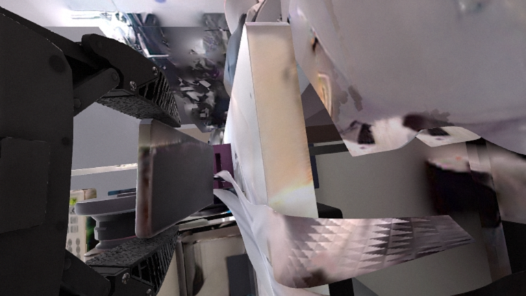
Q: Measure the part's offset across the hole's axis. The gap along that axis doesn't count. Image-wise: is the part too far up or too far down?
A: Too far down
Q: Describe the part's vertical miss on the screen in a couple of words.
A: Too far down
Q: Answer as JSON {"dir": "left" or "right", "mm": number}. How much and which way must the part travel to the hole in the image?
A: {"dir": "right", "mm": 14}
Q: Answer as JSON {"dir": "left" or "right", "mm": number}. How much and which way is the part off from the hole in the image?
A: {"dir": "left", "mm": 14}
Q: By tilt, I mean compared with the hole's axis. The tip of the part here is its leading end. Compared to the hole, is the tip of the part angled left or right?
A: Right.
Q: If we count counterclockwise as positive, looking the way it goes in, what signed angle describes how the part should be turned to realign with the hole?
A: 6°
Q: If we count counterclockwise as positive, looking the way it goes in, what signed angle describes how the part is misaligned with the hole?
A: -6°
